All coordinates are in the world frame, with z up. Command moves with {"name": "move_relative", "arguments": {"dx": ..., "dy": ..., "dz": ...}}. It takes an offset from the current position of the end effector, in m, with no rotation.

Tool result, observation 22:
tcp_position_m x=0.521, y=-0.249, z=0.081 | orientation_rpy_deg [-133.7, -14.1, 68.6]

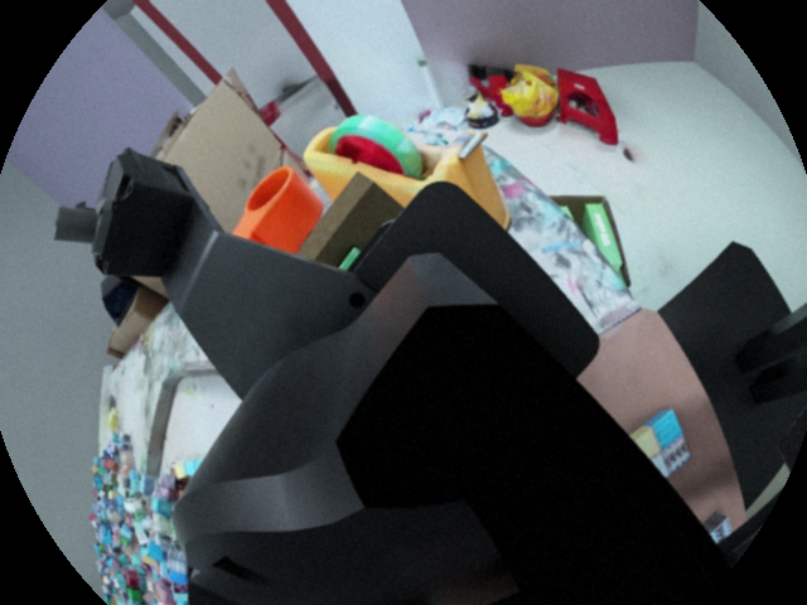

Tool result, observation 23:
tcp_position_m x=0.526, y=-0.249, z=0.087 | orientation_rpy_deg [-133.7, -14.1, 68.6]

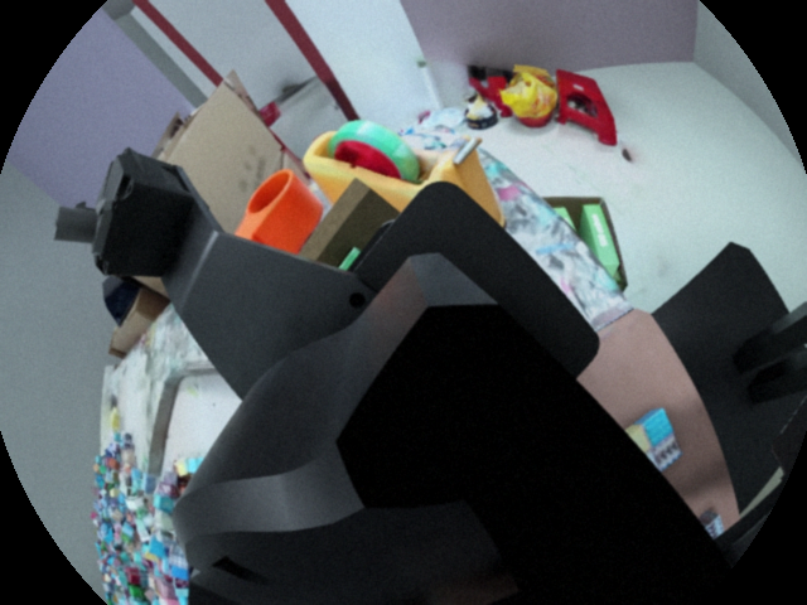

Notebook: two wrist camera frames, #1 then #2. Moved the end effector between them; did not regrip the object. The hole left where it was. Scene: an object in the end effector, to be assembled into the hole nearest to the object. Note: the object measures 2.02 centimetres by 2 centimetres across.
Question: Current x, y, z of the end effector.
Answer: x=0.526, y=-0.249, z=0.087
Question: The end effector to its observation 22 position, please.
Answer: {"name": "move_relative", "arguments": {"dx": -0.005, "dy": 0.000, "dz": -0.006}}
